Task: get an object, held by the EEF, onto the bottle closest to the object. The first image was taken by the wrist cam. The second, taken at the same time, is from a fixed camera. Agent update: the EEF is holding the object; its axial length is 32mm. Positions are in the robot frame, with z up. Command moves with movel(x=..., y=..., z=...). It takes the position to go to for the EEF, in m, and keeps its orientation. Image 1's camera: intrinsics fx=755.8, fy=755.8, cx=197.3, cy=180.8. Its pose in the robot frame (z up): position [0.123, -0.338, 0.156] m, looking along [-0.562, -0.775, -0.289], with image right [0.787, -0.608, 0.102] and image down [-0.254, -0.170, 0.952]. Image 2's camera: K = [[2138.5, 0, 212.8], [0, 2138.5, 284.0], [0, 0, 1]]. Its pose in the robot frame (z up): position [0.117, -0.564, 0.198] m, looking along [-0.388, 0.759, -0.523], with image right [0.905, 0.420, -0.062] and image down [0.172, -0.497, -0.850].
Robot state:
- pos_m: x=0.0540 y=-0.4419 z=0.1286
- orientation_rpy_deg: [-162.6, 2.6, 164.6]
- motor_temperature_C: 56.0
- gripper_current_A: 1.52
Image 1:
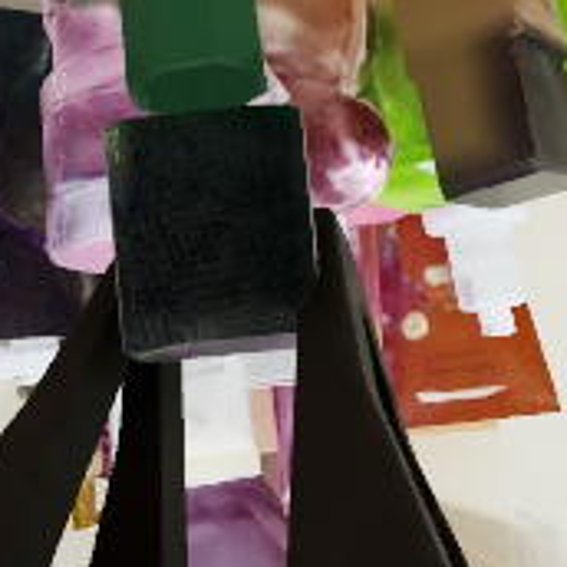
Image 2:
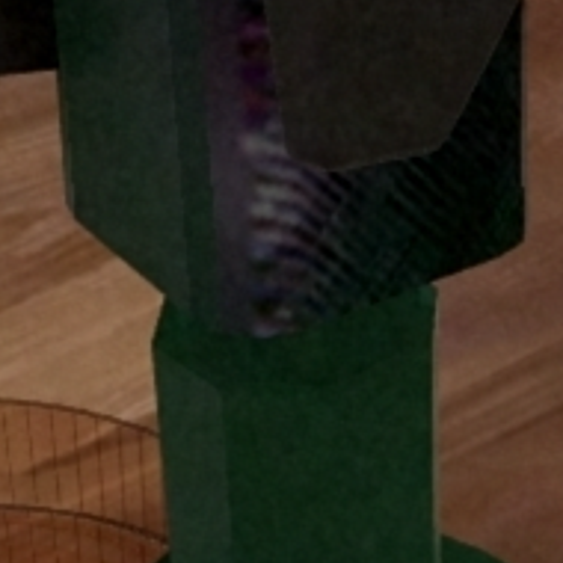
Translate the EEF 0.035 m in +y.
movel(x=0.0540, y=-0.4069, z=0.1286)

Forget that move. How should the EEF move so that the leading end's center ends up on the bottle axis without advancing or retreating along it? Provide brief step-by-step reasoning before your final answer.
Now at x=0.0540 y=-0.4419 z=0.1286
Move by x=-0.0001 y=-0.0001 z=0.0000
x: 0.0540 - 0.0001 = 0.0539
y: -0.4419 - 0.0001 = -0.4420
z: 0.1286 + 0.0000 = 0.1286
=> movel(x=0.0539, y=-0.4420, z=0.1286)
